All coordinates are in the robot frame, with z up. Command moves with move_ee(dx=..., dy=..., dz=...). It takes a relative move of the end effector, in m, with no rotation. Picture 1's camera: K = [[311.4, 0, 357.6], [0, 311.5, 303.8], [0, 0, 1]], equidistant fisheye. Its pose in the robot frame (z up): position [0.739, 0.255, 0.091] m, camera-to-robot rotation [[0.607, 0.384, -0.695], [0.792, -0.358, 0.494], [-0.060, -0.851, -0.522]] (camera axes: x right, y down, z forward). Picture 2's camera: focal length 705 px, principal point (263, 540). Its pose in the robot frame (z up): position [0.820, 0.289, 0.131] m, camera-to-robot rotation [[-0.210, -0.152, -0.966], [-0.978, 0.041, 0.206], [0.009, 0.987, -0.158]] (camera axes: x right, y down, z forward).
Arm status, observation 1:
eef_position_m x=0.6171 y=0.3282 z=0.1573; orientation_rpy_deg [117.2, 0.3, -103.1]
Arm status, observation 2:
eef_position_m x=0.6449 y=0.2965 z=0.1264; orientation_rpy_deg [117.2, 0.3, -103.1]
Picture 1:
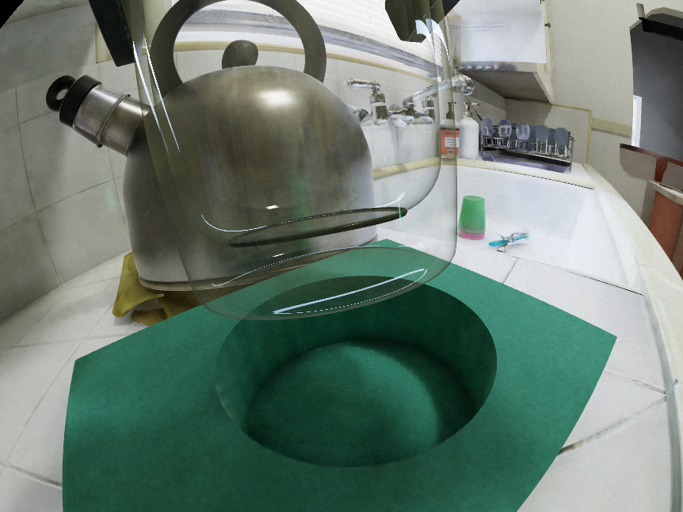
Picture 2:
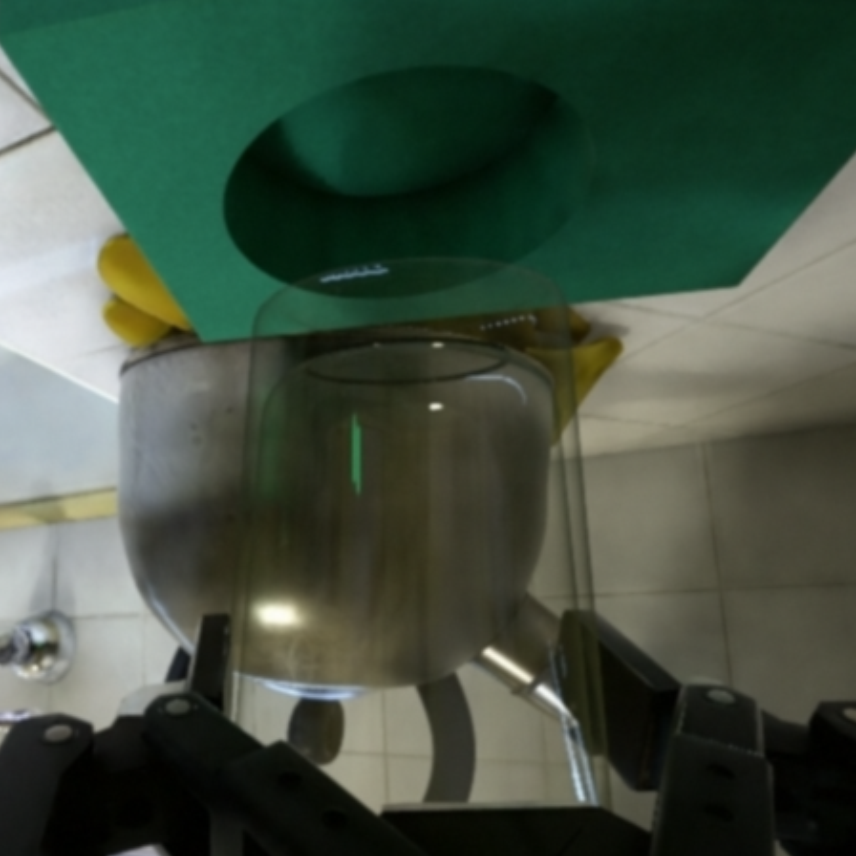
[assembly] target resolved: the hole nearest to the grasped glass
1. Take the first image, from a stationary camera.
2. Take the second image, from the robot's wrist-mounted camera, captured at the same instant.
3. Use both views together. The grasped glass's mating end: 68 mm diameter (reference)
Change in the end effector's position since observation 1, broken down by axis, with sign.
x=0.0278 y=-0.0317 z=-0.0309
